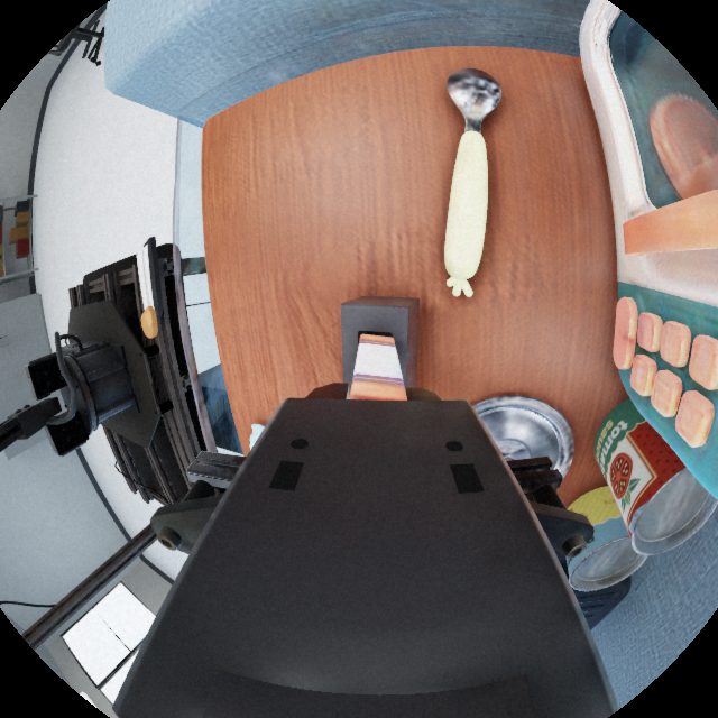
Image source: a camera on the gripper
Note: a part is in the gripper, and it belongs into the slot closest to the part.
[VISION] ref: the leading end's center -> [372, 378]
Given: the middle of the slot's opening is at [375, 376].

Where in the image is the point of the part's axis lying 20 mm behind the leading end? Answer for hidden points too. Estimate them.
[371, 395]
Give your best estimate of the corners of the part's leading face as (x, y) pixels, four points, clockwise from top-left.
[360, 333], [394, 336], [382, 419], [352, 416]
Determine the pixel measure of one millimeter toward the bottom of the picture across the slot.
1.7
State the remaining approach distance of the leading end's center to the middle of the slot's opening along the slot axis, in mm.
4.1 mm
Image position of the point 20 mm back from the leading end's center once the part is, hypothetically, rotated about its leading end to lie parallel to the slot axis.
[359, 394]
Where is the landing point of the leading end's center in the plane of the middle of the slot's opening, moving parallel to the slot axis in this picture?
[374, 375]
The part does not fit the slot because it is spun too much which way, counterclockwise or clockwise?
clockwise
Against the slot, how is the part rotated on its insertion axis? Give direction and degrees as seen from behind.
Clockwise 7°
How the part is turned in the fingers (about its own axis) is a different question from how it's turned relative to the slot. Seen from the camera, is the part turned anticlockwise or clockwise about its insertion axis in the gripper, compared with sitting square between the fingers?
Clockwise
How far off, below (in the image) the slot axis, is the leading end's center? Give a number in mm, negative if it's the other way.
-0.3
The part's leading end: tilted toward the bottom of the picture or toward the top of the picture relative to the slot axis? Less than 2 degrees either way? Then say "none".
none
